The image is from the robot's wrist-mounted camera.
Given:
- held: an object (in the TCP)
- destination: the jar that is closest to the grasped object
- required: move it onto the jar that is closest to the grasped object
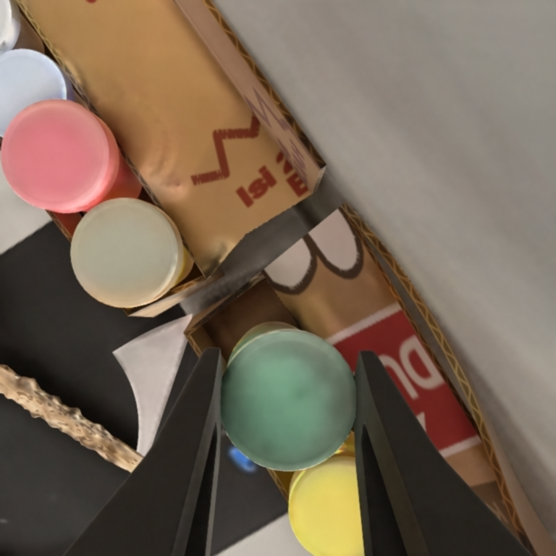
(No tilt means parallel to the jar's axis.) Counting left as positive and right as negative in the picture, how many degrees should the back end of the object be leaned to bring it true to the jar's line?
3.3°

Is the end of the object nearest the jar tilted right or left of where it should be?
left

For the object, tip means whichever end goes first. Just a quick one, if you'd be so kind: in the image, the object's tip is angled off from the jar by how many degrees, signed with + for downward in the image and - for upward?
+3.8°

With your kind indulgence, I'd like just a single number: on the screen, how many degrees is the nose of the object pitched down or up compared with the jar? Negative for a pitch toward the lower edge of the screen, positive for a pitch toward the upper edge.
-3.8°

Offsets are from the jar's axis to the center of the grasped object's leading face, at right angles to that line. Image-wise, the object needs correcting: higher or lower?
Lower

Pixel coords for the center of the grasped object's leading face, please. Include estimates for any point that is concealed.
[286, 394]

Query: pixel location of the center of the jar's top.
[271, 376]

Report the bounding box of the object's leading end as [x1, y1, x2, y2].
[221, 328, 352, 461]

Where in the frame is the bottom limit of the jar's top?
[271, 422]

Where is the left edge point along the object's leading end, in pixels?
[220, 394]

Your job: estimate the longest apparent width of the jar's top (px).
91 px

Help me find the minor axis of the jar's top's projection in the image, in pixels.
90 px

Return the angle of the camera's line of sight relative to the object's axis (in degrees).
8.7°

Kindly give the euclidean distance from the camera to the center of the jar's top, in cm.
16.4 cm

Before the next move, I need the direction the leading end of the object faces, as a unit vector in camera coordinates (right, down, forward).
[-0.03, 0.05, 1.00]

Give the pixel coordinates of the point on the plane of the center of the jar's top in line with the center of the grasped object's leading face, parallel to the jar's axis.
[288, 374]

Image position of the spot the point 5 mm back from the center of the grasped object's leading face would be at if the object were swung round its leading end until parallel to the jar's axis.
[286, 399]

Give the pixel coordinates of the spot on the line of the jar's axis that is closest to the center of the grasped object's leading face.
[266, 397]

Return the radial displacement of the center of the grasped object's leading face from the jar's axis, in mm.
4.9 mm
